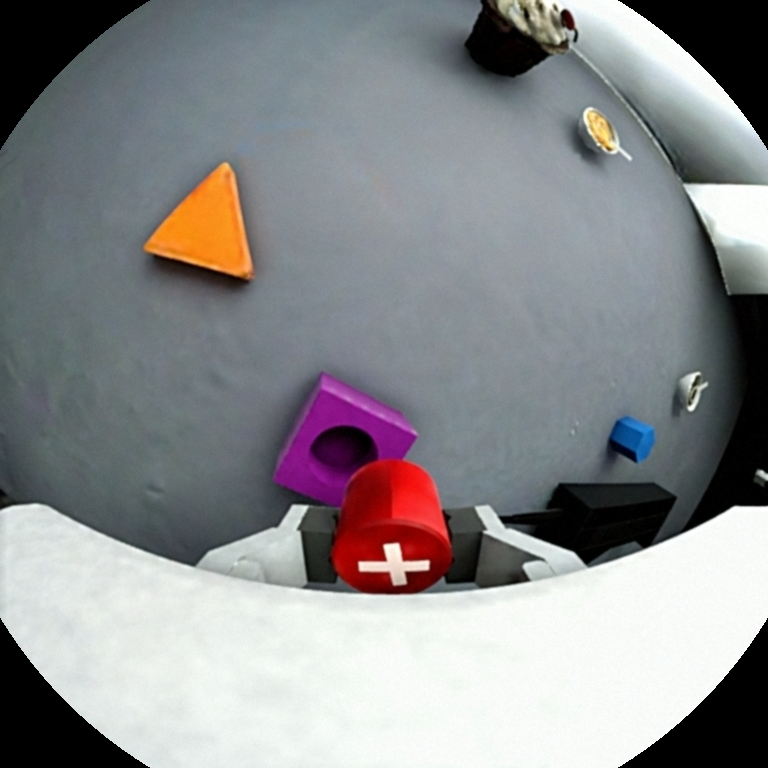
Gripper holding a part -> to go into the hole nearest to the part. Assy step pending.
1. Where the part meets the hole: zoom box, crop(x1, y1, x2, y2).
crop(240, 340, 480, 580)
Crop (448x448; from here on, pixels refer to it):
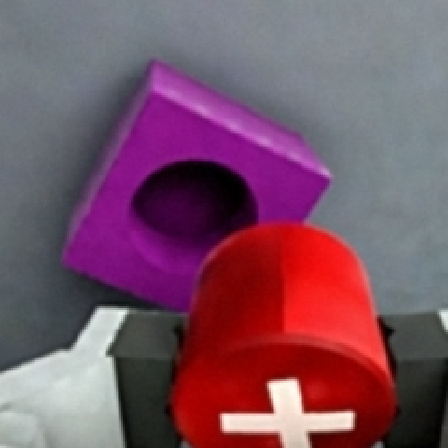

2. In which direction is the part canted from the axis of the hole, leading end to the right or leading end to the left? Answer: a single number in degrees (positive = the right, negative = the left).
+12

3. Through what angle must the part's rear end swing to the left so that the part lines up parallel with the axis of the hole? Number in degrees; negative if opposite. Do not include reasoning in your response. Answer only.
-12

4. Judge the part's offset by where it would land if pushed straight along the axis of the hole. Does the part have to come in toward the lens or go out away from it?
out

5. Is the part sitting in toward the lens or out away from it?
in

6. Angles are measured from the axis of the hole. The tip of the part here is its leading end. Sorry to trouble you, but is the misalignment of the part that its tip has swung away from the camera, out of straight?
Yes

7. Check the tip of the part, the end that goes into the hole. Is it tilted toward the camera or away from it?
Away from it

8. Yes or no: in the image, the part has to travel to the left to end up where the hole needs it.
Yes
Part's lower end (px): (281, 294)
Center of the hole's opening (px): (193, 220)
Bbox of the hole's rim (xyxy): [127, 160, 258, 274]
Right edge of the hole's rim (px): (257, 203)
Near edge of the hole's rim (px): (176, 161)
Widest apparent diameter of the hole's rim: 131 px
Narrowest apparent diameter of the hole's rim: 114 px
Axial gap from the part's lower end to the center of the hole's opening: 39.0 mm
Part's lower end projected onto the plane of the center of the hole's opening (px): (245, 200)
